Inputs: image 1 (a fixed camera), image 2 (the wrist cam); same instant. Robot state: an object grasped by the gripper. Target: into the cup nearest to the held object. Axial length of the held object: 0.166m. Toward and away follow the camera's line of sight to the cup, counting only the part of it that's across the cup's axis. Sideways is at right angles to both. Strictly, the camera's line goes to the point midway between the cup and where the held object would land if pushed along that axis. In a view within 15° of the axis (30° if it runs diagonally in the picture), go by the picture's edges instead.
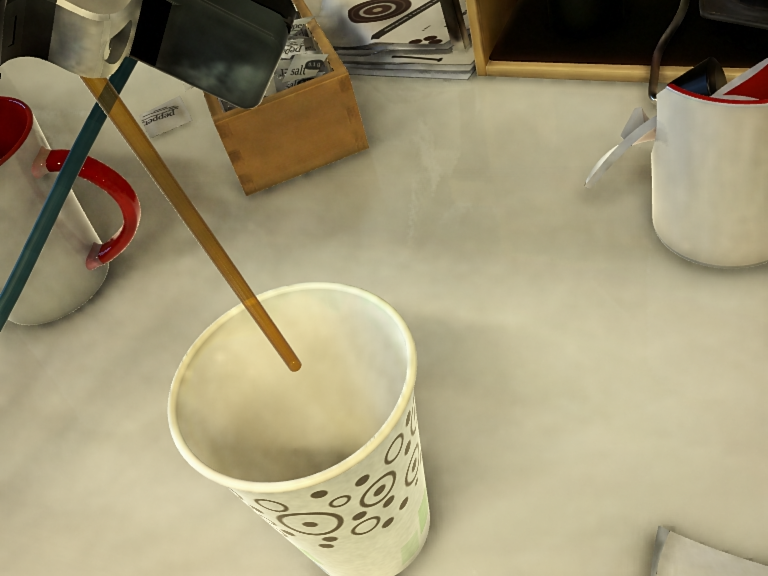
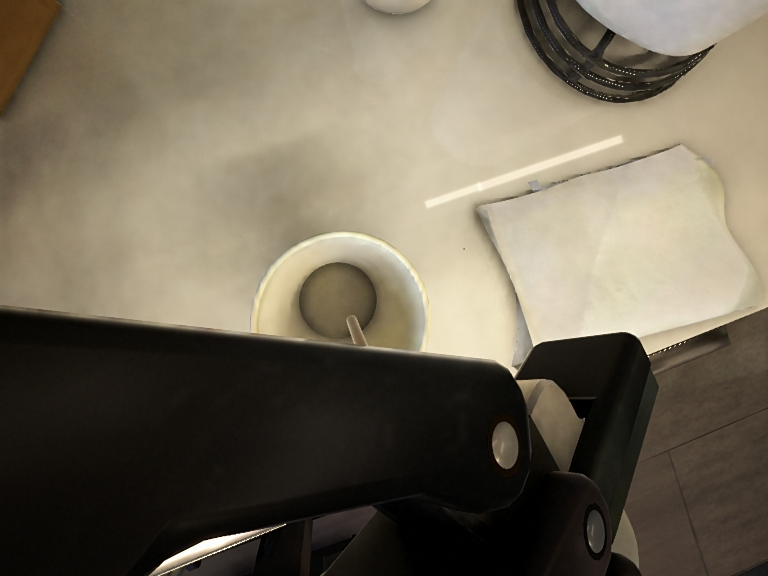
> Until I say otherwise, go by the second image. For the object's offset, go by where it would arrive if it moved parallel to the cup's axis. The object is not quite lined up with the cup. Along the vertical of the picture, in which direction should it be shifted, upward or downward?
Downward

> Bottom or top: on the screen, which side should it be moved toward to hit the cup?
bottom

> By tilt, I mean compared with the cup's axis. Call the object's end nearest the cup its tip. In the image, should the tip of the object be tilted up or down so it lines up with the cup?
down

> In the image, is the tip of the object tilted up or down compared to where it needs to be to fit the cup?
up

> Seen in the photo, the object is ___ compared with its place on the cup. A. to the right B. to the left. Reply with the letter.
A

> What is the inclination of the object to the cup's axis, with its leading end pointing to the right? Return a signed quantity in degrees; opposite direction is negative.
-2.1

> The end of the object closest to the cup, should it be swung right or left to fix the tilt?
It should be swung right.
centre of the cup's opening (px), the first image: (289, 374)
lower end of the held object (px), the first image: (295, 366)
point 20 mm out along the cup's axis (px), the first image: (272, 339)
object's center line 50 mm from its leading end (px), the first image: (237, 283)
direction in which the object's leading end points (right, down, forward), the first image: [0.26, 0.57, 0.78]
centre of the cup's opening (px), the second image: (342, 321)
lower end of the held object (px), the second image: (351, 319)
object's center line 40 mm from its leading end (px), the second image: (360, 343)
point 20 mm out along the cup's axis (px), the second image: (343, 326)
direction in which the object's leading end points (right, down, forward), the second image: [-0.16, -0.17, 0.97]
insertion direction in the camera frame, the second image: [-0.12, -0.05, 0.99]
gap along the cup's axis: 5.7 mm
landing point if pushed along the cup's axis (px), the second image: (350, 317)
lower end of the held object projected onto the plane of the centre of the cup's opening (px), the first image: (300, 376)

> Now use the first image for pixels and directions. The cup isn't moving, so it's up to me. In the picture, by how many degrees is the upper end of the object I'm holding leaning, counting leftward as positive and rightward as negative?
5.3°

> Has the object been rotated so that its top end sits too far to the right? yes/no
no

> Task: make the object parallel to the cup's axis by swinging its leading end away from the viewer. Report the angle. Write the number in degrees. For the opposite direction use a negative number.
-4.6

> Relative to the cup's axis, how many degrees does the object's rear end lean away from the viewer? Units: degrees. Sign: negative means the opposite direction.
-4.6
